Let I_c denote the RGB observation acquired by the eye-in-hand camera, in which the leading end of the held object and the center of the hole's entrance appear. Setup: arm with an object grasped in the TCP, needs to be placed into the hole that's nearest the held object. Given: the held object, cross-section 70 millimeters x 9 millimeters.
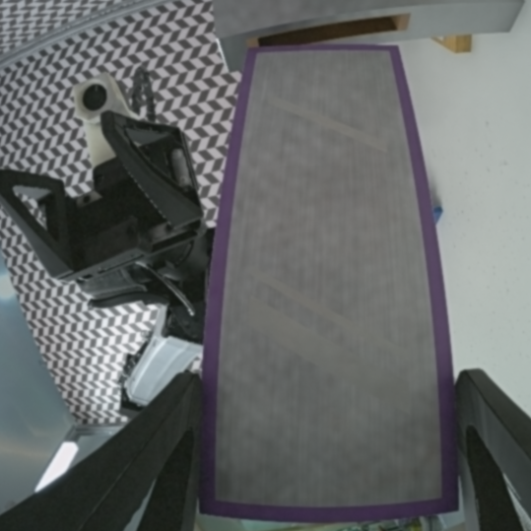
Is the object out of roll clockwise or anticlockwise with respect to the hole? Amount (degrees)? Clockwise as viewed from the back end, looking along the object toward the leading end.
1 degree clockwise
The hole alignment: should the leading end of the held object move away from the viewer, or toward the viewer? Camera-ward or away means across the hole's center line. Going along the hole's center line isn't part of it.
away
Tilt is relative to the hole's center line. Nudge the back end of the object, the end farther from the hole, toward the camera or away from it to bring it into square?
Away from it
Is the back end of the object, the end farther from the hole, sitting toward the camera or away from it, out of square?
Toward the camera
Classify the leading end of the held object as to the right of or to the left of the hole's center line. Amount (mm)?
7.0 mm left
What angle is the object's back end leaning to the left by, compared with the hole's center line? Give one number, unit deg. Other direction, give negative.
10
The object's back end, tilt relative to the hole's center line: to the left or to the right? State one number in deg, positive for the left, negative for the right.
10
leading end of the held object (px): x=323, y=51
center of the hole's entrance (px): x=331, y=31
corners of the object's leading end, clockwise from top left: x=247, y=47, x=398, y=45, x=396, y=59, x=250, y=62
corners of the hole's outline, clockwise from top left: x=257, y=38, x=400, y=15, x=397, y=30, x=260, y=53
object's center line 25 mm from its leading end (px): x=323, y=86
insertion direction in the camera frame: [-0.24, -0.92, 0.32]
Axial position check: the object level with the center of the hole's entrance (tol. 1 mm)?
no
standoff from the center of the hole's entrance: 13.0 mm
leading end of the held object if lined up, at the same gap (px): x=338, y=49
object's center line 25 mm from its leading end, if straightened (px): x=337, y=91
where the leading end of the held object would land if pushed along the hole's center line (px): x=316, y=33
